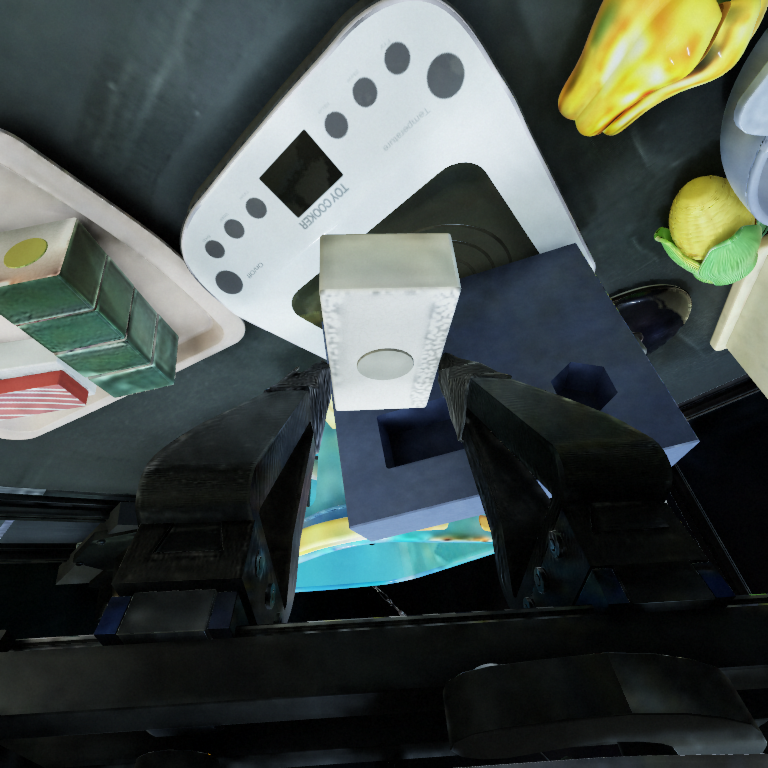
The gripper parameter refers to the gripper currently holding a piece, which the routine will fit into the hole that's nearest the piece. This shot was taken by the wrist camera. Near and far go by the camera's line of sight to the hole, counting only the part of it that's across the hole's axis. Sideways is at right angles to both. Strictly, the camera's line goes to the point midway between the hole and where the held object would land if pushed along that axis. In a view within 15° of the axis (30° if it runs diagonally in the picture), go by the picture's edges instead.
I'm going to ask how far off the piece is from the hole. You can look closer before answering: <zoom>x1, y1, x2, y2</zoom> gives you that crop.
<zoom>170, 200, 490, 520</zoom>
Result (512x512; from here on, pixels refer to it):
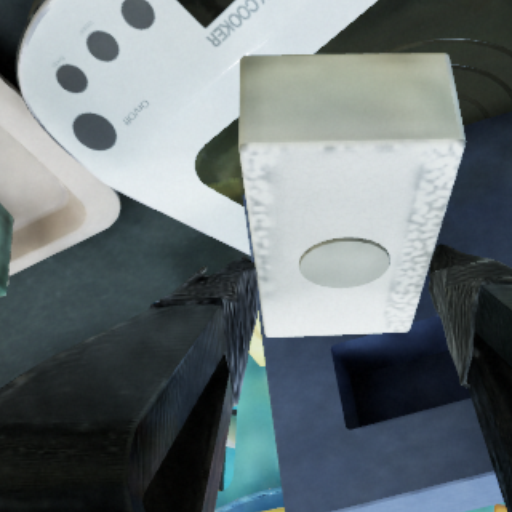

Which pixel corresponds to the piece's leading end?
(335, 299)

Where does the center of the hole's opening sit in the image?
(409, 367)

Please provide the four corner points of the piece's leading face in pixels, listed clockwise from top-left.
(264, 266), (401, 261), (410, 333), (265, 339)

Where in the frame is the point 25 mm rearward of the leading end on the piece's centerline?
(339, 246)

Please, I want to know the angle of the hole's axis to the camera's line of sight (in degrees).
24

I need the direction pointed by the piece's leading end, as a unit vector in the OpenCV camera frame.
[-0.04, 0.48, 0.88]

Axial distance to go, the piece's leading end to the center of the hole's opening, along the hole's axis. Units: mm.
24.6 mm

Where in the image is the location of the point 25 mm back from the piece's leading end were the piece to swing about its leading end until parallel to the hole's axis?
(308, 247)

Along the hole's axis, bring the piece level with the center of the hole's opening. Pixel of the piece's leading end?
(356, 338)

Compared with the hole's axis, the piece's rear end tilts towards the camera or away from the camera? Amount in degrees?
6 deg towards

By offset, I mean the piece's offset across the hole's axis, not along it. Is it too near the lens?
No

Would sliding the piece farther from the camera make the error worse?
Yes

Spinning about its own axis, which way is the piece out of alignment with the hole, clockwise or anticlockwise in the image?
It's out clockwise.

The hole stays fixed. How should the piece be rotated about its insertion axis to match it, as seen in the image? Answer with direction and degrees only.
counterclockwise 7 degrees

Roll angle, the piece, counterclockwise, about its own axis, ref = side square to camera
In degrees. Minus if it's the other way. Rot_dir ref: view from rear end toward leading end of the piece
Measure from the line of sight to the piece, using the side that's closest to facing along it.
7

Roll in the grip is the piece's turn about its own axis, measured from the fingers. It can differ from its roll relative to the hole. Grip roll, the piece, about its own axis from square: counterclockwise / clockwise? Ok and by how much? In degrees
1 deg counterclockwise

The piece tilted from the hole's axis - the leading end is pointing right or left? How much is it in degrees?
15 deg left

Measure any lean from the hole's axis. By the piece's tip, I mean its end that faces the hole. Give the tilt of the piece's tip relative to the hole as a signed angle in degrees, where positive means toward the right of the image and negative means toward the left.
-15°
